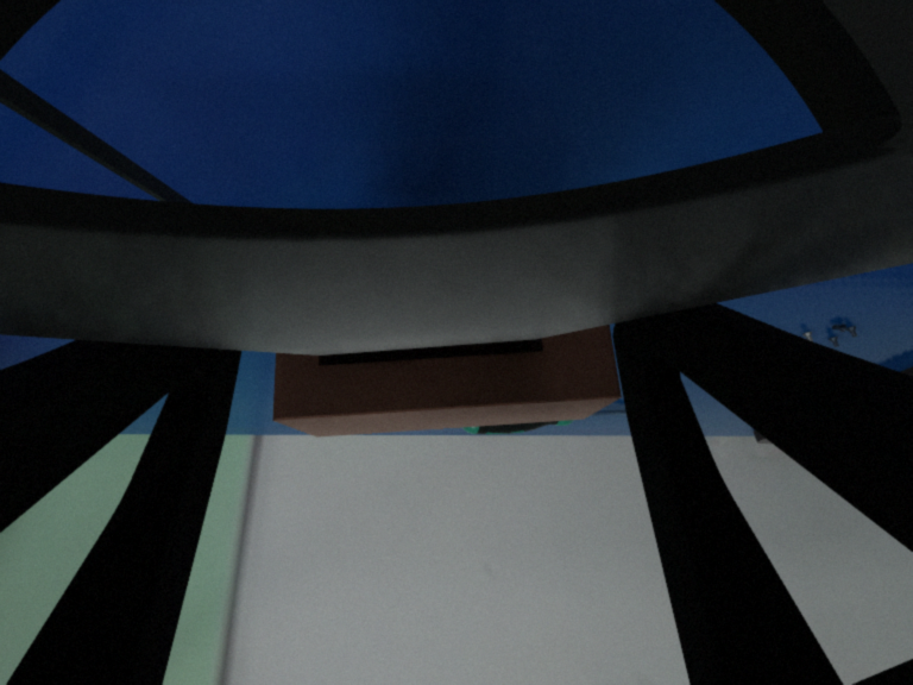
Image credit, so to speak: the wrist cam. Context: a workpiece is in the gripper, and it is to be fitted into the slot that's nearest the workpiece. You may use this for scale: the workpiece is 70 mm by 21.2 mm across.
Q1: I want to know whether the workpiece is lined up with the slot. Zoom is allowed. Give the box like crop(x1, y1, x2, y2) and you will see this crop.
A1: crop(100, 0, 650, 550)
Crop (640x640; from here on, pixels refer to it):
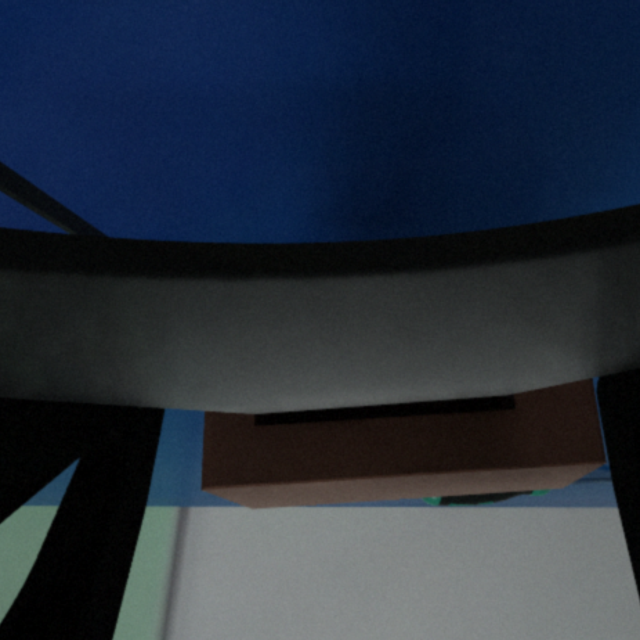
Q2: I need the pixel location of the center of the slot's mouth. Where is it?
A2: [383, 373]
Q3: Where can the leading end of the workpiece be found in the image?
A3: [379, 366]
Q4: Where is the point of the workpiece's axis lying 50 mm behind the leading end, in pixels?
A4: [382, 339]
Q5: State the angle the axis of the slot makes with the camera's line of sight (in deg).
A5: 20 deg
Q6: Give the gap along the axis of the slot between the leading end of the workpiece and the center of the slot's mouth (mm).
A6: 11.4 mm
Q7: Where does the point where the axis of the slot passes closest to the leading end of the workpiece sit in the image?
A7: [380, 360]
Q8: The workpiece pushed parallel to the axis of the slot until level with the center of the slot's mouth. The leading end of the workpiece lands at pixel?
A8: [382, 379]
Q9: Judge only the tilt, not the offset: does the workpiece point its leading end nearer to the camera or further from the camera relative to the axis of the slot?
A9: further
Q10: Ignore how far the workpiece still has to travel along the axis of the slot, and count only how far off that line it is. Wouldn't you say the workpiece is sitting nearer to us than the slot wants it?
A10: Yes
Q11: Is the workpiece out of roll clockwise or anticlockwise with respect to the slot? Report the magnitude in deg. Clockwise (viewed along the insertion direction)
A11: anticlockwise, 1 deg
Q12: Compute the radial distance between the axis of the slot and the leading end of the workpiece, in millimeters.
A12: 1.8 mm
